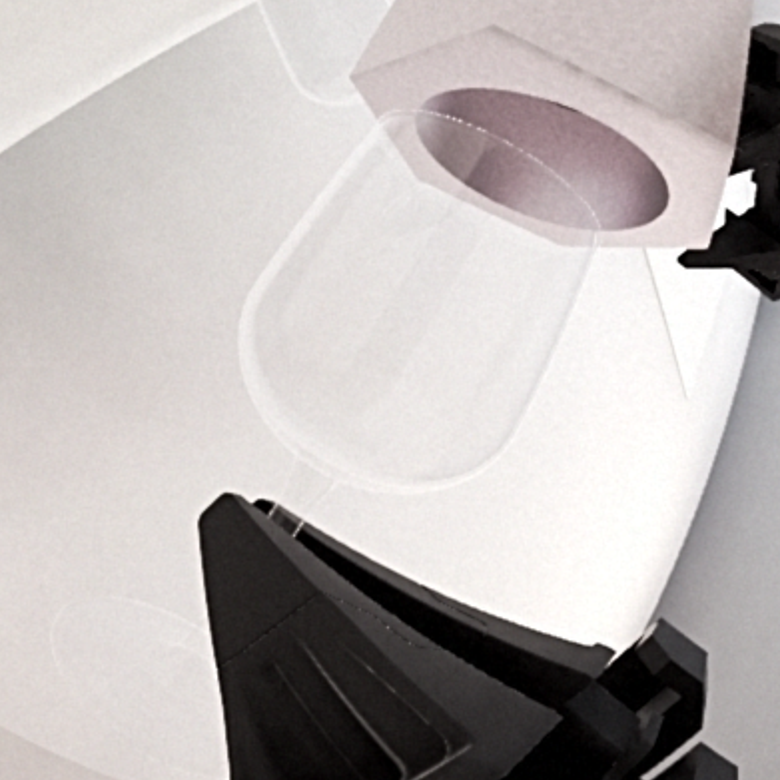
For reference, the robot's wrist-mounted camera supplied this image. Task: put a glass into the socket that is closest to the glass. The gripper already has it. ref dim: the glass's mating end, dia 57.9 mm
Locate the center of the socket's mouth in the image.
[538, 170]
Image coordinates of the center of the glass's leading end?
[485, 189]
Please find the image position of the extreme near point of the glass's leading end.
[501, 135]
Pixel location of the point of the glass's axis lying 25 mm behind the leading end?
[426, 289]
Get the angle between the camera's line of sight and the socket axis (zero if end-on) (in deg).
65
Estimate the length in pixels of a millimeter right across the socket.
4.5
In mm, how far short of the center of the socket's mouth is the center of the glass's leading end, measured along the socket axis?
9 mm
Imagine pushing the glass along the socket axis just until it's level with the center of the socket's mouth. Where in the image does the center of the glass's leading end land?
[500, 153]
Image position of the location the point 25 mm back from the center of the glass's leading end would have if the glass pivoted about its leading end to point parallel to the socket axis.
[440, 295]
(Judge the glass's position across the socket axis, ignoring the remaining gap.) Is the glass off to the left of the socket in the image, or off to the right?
It's off to the left.
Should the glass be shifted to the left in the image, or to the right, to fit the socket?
It should be shifted to the right.
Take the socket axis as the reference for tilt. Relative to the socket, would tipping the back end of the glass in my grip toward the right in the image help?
Yes
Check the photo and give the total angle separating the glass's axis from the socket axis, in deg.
7
